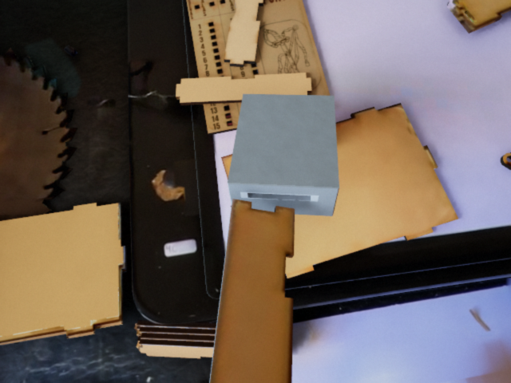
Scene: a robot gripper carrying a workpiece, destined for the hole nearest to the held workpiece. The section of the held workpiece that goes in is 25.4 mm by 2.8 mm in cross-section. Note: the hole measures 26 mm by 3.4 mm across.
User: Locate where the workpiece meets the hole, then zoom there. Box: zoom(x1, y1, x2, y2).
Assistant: zoom(130, 133, 380, 383)
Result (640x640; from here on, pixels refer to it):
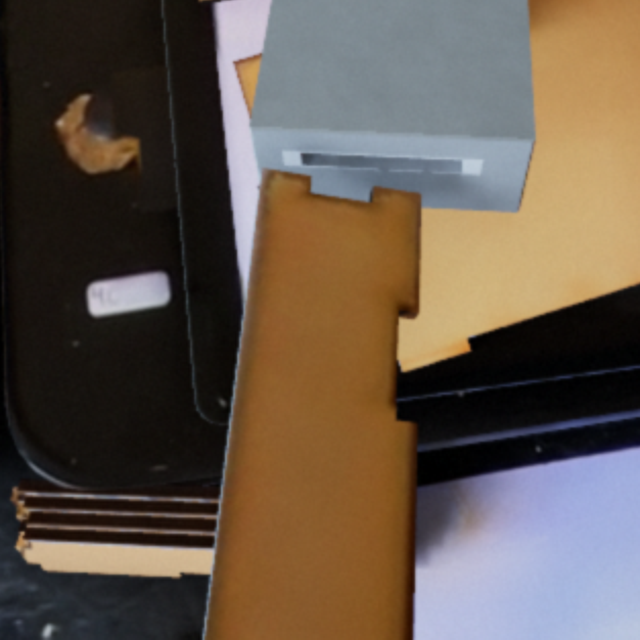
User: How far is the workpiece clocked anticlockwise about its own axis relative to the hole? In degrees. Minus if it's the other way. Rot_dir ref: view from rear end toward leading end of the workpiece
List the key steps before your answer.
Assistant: Across its leading end, its midline runs from (261, 172) to (419, 196)
Matched to the hole, that would run from (261, 181) to (422, 187)
So it's rolled about 14° clockwise
=> -14
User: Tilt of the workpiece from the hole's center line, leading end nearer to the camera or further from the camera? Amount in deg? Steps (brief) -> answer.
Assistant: If it were straight, the workpiece would be seen about 56° from end-on
It's seen about 60° from end-on
Its rear end leans 60 - 56 = 4° further from the camera, so its leading end points nearer to the camera
=> 4° nearer
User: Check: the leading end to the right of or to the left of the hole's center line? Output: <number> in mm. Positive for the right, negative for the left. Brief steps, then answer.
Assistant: Leading end at (341, 184), hole at (381, 162)
Gap along the axis ≈ 5.4 mm
Pushed straight in, it lands at (343, 157)
Its miss has a component of 38.1 px to the left
Scale that way ≈ 6.22 px/mm
Offset = 38.1 / 6.22 = 6.1 mm
=> -6.1
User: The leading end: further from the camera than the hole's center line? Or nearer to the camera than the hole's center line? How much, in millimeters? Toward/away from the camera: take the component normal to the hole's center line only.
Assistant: 0.7 mm nearer
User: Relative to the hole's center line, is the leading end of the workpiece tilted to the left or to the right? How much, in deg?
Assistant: 1° left
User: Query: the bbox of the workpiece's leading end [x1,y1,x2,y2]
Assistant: [260, 167, 421, 201]
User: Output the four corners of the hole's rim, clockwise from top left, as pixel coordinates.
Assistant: (300, 152), (463, 160), (462, 172), (301, 165)
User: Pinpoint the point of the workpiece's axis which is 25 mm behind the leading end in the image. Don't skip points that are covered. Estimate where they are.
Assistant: (330, 336)
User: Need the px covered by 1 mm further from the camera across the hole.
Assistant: 3.6
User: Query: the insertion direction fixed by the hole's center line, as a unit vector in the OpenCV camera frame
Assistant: [0.09, -0.80, 0.59]
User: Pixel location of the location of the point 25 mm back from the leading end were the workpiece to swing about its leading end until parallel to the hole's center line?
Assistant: (326, 330)
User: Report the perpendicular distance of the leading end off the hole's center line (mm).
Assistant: 6.2
